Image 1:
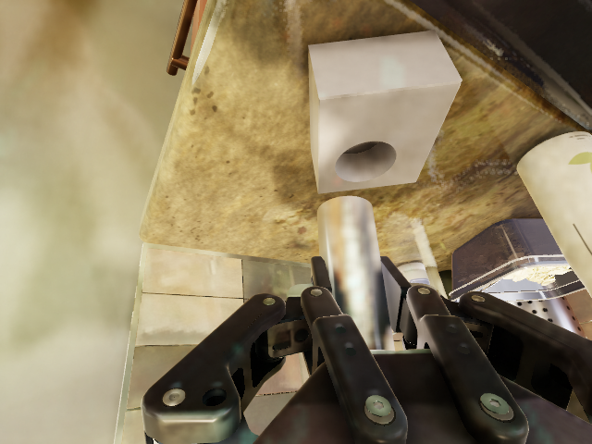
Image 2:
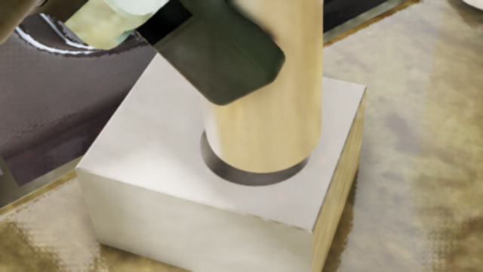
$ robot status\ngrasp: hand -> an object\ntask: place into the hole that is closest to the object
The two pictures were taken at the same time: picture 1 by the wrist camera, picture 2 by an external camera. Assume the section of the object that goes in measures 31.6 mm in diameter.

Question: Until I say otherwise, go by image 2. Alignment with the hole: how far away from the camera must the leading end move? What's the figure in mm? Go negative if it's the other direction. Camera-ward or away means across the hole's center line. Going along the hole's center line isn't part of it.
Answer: 18.2
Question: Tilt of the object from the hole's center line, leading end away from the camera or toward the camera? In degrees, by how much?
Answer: away, 4.8°
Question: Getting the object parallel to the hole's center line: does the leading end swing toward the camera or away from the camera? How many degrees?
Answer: toward, 4.8°
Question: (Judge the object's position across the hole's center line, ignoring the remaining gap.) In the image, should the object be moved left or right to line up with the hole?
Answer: Left
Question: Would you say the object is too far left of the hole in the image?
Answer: No
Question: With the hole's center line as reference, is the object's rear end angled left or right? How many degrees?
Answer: left, 1.3°
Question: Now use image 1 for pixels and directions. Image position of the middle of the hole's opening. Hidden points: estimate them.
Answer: x=365, y=163
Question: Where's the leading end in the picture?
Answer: x=344, y=210
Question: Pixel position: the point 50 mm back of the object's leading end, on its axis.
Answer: x=353, y=297
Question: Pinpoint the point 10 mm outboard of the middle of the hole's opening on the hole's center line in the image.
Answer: x=369, y=176
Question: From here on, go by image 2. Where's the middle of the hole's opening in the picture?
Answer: x=256, y=142
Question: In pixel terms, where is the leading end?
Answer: x=263, y=127
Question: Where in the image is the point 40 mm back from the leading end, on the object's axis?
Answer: x=256, y=14
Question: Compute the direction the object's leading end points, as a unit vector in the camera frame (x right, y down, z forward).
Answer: [0.07, 0.63, 0.77]
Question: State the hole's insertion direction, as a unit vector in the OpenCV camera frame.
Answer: [0.05, 0.70, 0.72]
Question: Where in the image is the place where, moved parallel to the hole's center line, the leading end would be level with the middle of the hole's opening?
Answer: x=265, y=186
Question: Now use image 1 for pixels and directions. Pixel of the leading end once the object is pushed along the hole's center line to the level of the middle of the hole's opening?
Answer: x=337, y=175
